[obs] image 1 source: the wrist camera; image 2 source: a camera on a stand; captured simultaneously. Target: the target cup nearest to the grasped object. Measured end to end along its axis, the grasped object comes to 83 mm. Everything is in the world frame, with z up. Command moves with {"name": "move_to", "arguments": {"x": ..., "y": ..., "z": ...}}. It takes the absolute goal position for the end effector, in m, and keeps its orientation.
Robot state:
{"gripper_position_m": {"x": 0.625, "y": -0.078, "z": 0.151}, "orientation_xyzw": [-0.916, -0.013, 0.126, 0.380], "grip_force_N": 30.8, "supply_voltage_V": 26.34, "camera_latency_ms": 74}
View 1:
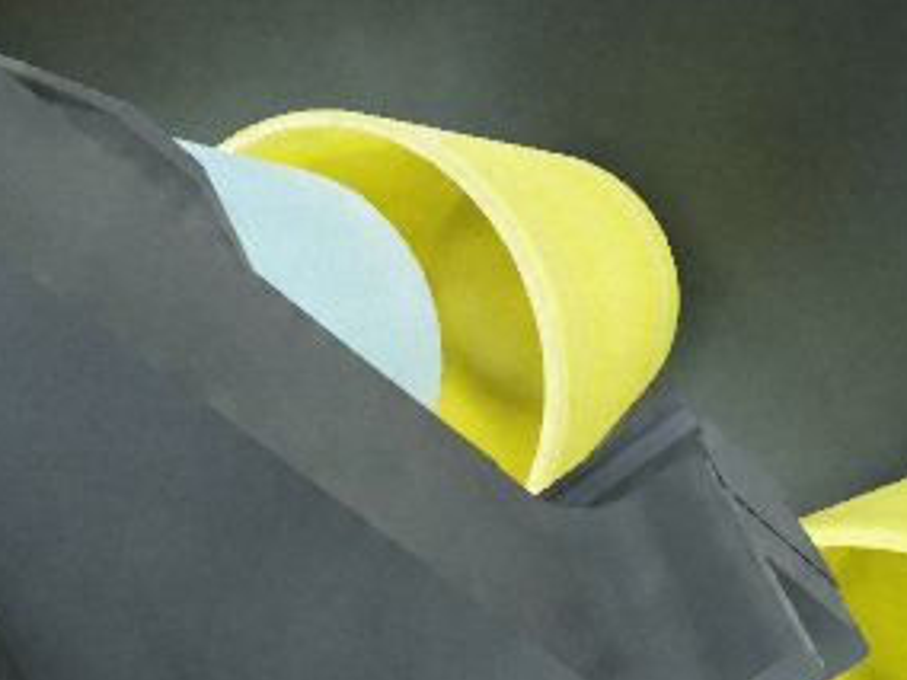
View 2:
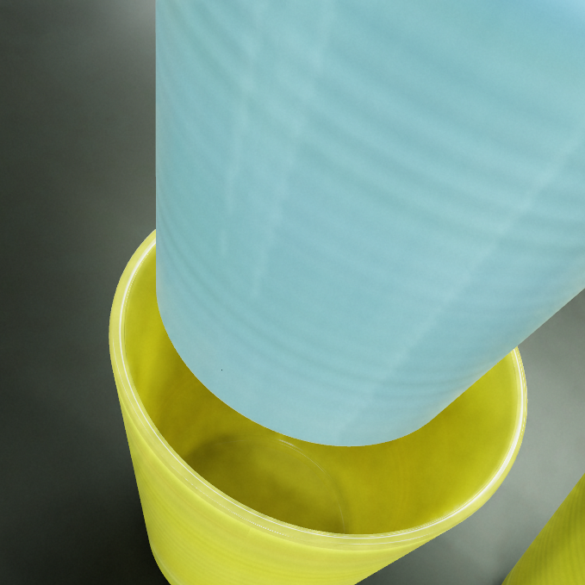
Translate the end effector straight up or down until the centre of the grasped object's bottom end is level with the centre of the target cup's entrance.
{"name": "move_to", "arguments": {"x": 0.625, "y": -0.078, "z": 0.146}}
